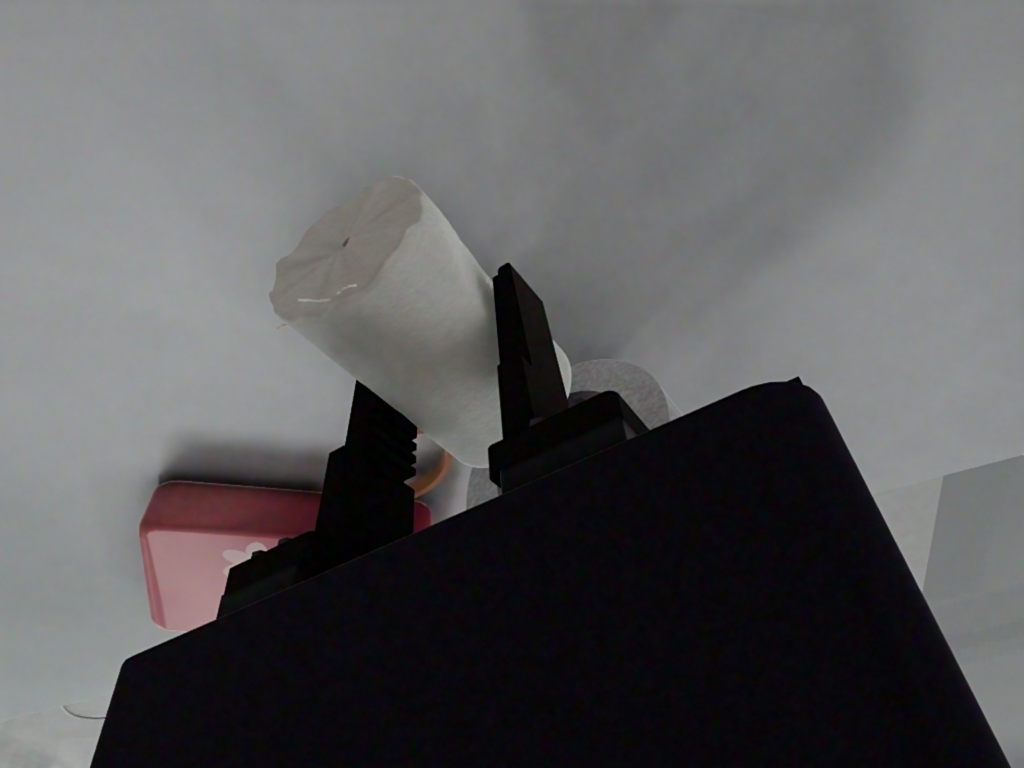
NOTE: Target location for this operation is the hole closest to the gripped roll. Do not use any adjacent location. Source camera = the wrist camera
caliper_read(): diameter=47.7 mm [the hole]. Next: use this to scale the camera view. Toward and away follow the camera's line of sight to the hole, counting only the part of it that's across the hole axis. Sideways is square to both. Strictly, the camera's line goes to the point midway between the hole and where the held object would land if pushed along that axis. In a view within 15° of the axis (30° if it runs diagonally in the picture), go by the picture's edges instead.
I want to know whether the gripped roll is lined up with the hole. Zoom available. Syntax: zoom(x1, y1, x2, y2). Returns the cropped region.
zoom(150, 70, 640, 560)
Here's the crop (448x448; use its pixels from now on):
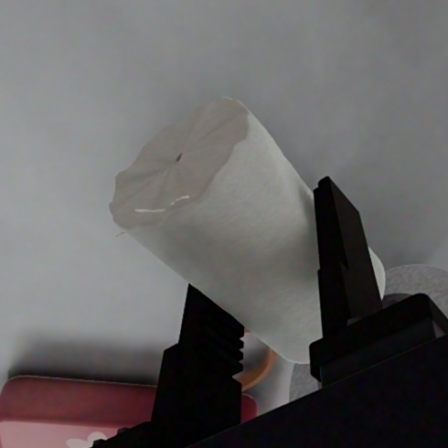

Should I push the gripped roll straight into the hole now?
No. Swing the gripped roll's rear end 5 deg further from the camera, pivoting on its leading end. Then guide it straight in.
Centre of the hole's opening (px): [373, 350]
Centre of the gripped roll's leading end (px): [326, 303]
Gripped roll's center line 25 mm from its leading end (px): [278, 257]
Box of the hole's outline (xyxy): [317, 293, 435, 413]
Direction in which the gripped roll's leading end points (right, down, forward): [0.55, 0.55, 0.63]
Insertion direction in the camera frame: [0.59, 0.59, 0.56]
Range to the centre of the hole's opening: 21.2 cm
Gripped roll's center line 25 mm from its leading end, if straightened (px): [276, 254]
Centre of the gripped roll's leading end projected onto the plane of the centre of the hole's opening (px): [374, 349]
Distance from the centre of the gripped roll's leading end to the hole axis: 0.3 mm
